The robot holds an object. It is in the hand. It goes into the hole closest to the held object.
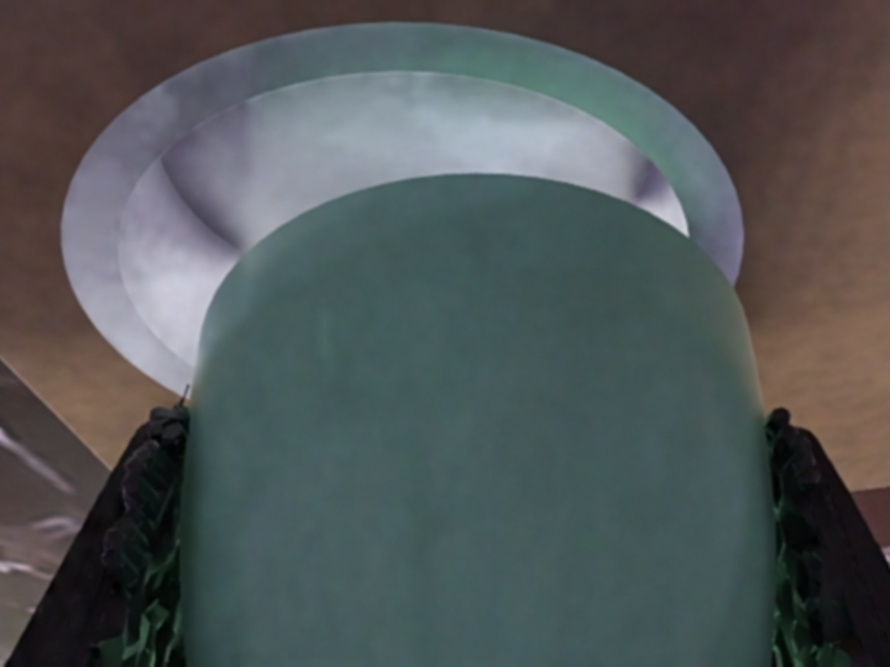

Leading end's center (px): (474, 377)
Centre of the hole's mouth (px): (406, 279)
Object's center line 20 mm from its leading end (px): (476, 543)
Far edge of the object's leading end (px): (470, 529)
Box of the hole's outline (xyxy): [117, 71, 687, 424]
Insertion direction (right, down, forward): [-0.02, -0.70, 0.72]
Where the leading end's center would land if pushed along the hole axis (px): (471, 296)
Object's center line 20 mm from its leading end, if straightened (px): (480, 554)
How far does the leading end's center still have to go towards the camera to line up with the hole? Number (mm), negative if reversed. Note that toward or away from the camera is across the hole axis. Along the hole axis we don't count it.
3
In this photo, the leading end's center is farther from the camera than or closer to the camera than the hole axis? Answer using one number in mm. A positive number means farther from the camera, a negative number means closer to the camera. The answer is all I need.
3
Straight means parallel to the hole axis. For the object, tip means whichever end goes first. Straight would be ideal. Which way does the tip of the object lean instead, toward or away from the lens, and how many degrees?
Away from the lens, 6.5°
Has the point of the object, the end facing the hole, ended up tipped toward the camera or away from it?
Away from it
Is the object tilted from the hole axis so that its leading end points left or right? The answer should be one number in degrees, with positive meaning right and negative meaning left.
1.3
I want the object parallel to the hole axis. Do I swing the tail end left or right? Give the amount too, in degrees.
1.3 degrees right
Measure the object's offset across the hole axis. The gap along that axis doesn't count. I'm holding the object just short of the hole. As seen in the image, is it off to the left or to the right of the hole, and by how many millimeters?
To the right, 8 mm
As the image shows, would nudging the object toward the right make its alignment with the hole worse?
Yes
